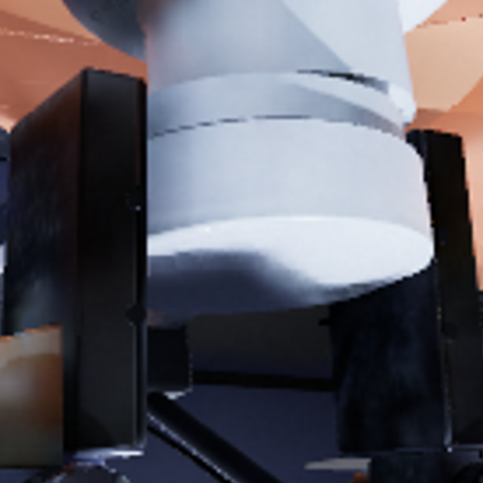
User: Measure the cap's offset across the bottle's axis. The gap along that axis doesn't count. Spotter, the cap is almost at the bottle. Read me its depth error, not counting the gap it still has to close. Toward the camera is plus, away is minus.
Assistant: +1.9 mm
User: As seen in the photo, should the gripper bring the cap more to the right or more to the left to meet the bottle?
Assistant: It should bring it more to the right.
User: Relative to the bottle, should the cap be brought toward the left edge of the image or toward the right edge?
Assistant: It should be brought toward the right edge.
